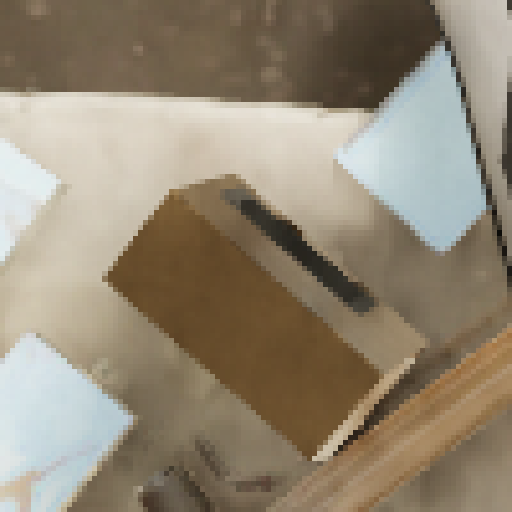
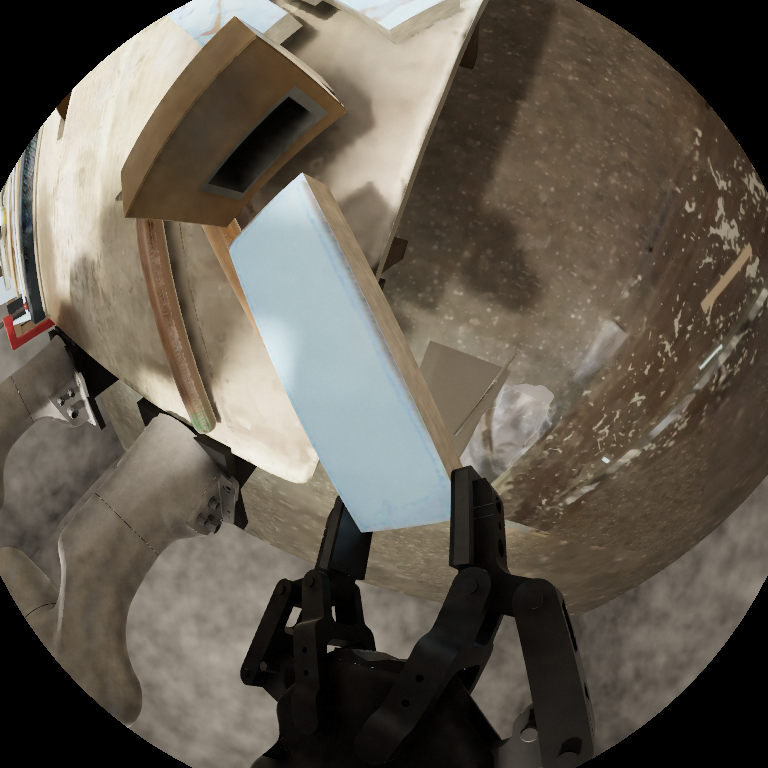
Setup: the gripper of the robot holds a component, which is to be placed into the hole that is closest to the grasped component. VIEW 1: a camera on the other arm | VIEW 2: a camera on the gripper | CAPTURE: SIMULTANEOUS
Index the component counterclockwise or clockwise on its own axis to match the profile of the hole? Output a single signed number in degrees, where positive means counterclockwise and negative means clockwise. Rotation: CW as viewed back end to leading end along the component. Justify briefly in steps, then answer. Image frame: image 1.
Across its leading end, its midline runs from [340, 153] to [445, 253]
Matched to the hole, that would run from [340, 153] to [444, 253]
So it's rolled about 1° counterclockwise
Answer: -1
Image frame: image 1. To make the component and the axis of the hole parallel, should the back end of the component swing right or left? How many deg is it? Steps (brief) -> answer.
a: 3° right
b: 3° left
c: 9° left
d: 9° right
Leading end at [392, 202]
30 mm back along its center line: [451, 141]
If it were straight, that would be at [448, 138]
The difference has a component of 4.2 px right
At about 2.93 px/mm, that's 4.2 / 2.93 = 1.4 mm
Its back end leans asin(1.4 / 30) = 3° that way, so its leading end points left
Answer: b
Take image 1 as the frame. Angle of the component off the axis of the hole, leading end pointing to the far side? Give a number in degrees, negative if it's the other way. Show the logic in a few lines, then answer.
If it were straight, the component would be seen about 77° from end-on
It's seen about 75° from end-on
Its back end leans 77 - 75 = 2° to the near side, so its leading end points to the far side
Answer: 2
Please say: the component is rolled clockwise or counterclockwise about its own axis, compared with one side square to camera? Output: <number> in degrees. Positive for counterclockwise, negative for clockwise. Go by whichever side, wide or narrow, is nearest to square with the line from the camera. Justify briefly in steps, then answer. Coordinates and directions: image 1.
Across its leading end, its midline runs from [340, 153] to [445, 253]
Square to the camera, that would run from [338, 154] to [446, 251]
So it's rolled about 5° clockwise
Answer: -5
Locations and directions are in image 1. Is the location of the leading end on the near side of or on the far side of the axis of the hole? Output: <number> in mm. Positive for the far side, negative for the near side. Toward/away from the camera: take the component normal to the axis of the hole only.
5.5
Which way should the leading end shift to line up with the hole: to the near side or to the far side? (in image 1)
Near side
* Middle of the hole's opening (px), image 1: [299, 249]
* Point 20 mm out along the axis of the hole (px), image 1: [335, 206]
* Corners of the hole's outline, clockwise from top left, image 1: [230, 202], [251, 195], [366, 295], [349, 305]
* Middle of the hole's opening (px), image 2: [261, 148]
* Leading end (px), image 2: [275, 215]
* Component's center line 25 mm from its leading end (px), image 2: [294, 258]
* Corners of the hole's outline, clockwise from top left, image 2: [288, 96], [319, 119], [242, 192], [208, 183]
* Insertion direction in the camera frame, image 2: [-0.47, -0.88, -0.05]
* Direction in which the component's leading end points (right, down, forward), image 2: [-0.43, -0.90, -0.06]
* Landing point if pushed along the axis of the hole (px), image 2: [253, 172]
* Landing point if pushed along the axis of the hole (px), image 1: [334, 271]
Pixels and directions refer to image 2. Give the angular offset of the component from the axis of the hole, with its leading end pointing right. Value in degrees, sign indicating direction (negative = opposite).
3
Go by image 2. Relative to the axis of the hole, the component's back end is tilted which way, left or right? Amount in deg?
Left, 3°
